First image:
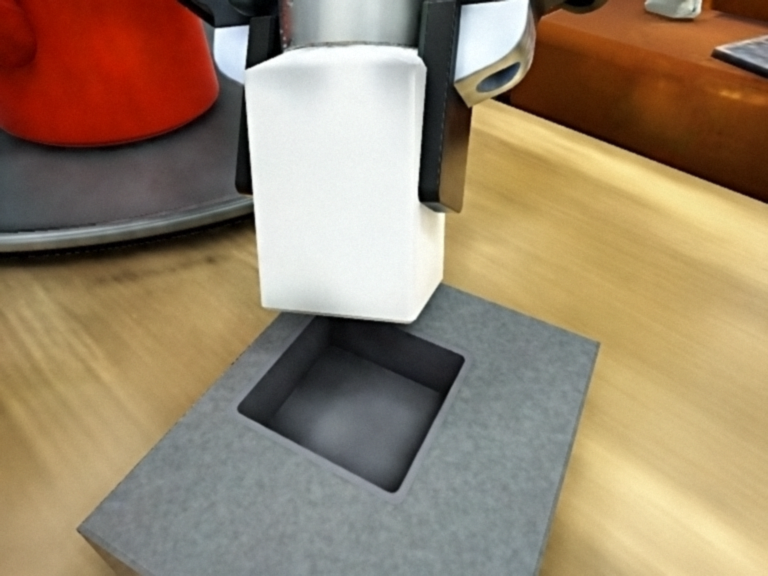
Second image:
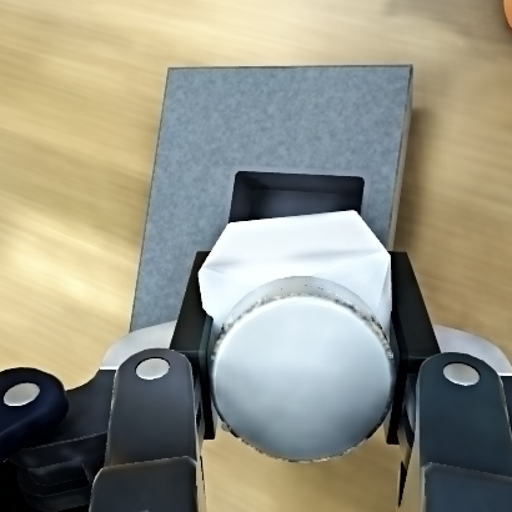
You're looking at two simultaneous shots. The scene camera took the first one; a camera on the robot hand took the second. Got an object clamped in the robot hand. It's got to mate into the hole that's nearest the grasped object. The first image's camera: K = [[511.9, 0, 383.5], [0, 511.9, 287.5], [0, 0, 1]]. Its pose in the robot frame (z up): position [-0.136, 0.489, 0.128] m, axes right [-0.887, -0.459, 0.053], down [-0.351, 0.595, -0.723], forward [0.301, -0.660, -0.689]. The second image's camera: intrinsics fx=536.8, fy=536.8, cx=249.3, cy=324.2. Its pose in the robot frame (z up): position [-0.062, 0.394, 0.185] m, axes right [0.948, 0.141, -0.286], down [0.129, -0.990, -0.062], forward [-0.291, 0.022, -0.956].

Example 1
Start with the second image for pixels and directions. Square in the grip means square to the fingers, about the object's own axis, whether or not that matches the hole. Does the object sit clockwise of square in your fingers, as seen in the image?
No
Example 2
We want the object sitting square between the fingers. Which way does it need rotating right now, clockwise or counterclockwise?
It needs rotating clockwise, by 6°.
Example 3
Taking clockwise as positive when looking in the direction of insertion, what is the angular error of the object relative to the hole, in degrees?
-11°
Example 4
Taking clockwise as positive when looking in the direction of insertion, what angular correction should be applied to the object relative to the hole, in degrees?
11°
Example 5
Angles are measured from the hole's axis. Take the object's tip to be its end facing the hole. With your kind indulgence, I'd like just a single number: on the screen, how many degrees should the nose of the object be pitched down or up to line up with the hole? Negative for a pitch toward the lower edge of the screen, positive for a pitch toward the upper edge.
-24°
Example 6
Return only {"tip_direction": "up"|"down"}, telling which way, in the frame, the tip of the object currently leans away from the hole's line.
{"tip_direction": "up"}
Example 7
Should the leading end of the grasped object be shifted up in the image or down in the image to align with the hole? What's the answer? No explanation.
Up
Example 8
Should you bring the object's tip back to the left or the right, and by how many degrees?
The right, 11°
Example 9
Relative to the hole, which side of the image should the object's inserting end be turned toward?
Right
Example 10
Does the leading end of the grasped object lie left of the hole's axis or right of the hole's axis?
Right
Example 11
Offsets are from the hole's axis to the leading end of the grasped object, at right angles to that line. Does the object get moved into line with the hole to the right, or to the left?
left
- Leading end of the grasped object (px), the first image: (360, 294)
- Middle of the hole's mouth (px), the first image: (357, 382)
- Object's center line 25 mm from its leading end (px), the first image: (358, 188)
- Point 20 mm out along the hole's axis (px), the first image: (358, 325)
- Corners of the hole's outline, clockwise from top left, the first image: (329, 299), (466, 357), (395, 495), (233, 410)
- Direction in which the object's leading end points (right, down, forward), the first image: [0.00, 0.96, 0.29]
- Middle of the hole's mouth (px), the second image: (289, 239)
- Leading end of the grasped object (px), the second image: (296, 279)
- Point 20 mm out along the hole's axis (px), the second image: (272, 223)
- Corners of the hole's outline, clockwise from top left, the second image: (235, 170), (365, 176), (346, 313), (217, 297)
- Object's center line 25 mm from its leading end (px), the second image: (297, 308)
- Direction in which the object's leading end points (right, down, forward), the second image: [0.07, -0.35, 0.93]
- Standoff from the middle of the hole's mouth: 14.3 mm
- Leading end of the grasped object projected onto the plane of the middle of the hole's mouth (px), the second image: (306, 285)
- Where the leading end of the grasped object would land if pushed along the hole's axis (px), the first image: (358, 333)
